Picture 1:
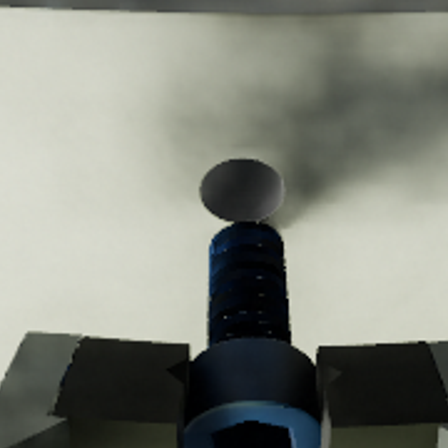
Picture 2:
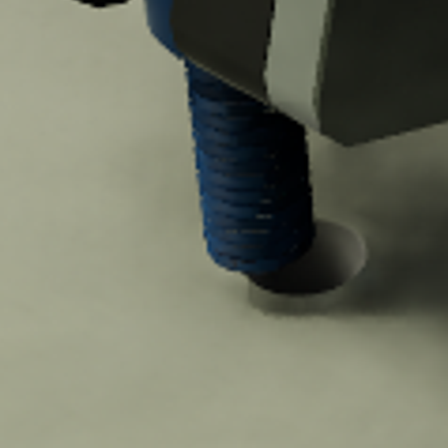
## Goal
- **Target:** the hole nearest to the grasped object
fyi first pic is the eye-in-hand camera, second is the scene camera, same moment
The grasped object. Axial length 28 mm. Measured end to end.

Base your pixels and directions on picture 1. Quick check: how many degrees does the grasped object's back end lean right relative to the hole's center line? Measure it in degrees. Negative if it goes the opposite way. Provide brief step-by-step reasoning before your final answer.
Leading end at [246, 245]
20 mm back along its center line: [250, 380]
If it were straight, that would be at [248, 380]
The difference has a component of 2.2 px right
At about 11.0 px/mm, that's 2.2 / 11.0 = 0.2 mm
Its back end leans asin(0.2 / 20) = 1° that way, so its leading end points left
Answer: +1
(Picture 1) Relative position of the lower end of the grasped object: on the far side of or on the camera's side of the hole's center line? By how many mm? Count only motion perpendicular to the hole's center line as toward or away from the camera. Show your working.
Picture 1: leading end at [246, 245], hole at [242, 192]
Picture 2: leading end at [260, 239], hole at [303, 255]
Let g be the gap along the axis, d the offset away from picture 1's camera, and s the offset to the right in picture 1
s ≈ 0.3 mm
In picture 1 it looks 6.0 mm out along the axis: 0.61 g + 0.79 d = 6.0
In picture 2 it looks 1.5 mm out along the axis: 0.79 g - 0.4 d - 0.47 s = 1.5
Solving: g = 4.3 mm, d = 4.3 mm
Answer: 4.3 mm to the far side
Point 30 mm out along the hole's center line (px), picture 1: [244, 396]
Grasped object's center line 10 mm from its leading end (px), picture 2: [248, 129]
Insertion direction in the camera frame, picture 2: [0.14, 0.78, 0.62]
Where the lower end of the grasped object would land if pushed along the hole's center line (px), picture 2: [265, 284]
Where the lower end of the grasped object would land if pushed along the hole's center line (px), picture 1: [245, 221]
